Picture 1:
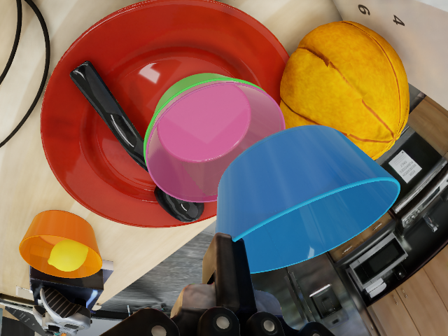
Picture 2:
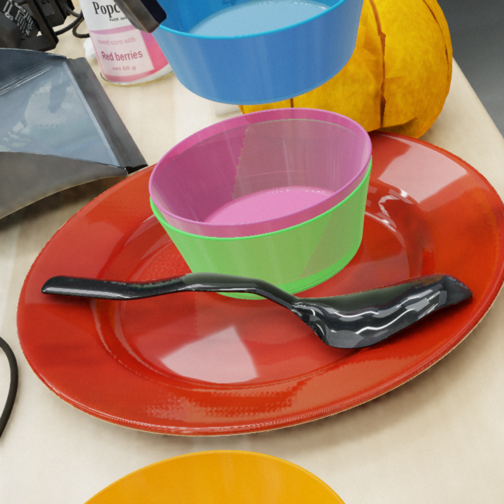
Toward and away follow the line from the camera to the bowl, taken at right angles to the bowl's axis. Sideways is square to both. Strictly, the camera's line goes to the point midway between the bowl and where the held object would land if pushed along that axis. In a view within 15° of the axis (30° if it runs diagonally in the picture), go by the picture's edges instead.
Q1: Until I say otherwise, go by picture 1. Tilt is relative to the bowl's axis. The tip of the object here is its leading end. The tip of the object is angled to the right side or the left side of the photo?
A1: It is angled to the right side.
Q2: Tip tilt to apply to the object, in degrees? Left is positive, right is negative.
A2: +9°
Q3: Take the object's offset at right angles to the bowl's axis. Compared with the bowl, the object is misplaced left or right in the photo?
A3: Right
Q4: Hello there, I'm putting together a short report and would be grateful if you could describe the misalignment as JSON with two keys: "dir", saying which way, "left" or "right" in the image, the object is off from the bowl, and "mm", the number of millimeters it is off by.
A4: {"dir": "right", "mm": 32.0}
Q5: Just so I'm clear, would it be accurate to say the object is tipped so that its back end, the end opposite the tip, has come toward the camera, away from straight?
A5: No
